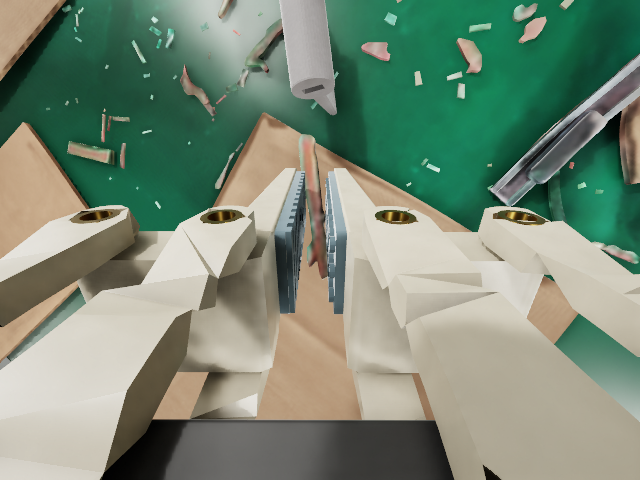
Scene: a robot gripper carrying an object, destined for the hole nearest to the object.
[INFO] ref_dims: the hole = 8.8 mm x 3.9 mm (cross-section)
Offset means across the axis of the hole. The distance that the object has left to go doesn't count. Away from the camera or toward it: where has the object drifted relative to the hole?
Toward it
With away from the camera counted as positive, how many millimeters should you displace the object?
1.5 mm
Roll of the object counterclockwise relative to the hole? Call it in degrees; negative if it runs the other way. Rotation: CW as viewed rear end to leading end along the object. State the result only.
-9
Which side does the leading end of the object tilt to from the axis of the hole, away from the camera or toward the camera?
away
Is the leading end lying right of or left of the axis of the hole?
left
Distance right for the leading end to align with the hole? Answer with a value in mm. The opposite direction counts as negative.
5.4
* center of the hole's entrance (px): (313, 89)
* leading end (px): (305, 134)
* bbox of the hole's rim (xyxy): [301, 84, 325, 94]
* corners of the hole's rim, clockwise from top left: (301, 90), (322, 84), (325, 88), (304, 94)
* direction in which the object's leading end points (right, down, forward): [-0.12, -0.97, 0.20]
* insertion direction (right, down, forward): [-0.13, -0.99, -0.06]
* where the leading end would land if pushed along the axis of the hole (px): (299, 89)
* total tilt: 15 degrees
